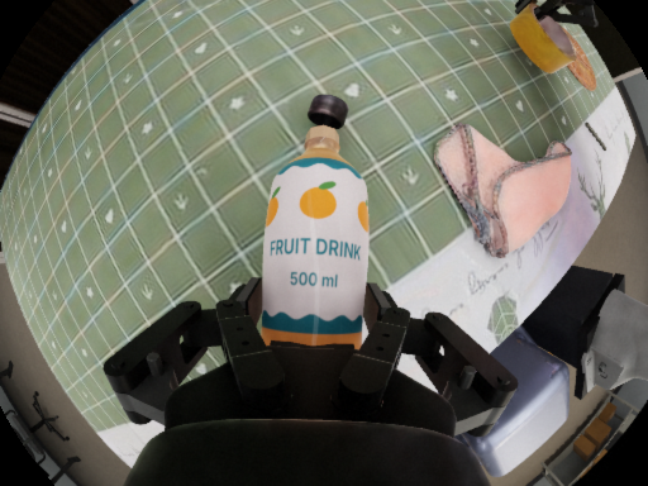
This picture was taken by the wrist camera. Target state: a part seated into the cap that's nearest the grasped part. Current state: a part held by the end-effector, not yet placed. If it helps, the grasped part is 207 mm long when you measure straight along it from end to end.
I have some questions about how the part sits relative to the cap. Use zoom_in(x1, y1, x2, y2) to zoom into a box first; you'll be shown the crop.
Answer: zoom_in(230, 70, 380, 220)
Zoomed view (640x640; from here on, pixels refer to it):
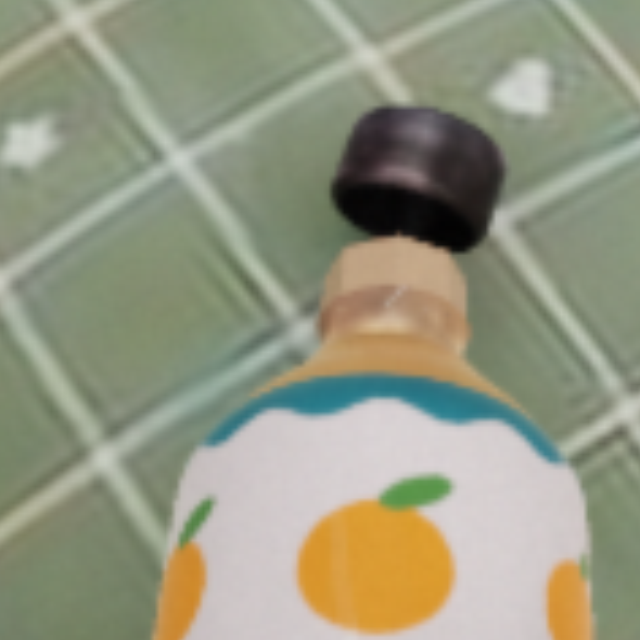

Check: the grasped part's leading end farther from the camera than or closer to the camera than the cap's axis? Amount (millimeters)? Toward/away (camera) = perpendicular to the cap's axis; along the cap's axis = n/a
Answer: Can't tell exactly from this view: probably between 11 mm closer and 0 mm. A closer look or another angle would help.

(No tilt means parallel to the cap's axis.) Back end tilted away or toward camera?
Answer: toward

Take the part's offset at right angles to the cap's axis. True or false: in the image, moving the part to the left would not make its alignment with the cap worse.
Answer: True

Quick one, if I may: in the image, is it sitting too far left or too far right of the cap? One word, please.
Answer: right
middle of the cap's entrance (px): (406, 220)
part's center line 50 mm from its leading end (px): (379, 529)
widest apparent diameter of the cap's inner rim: 145 px
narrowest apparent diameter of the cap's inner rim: 55 px
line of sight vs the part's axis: 51°
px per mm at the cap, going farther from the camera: 2.1
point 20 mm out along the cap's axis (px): (373, 316)
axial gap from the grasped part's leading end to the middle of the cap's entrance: 13 mm
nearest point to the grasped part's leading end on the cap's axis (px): (385, 282)
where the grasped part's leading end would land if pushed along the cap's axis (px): (417, 217)
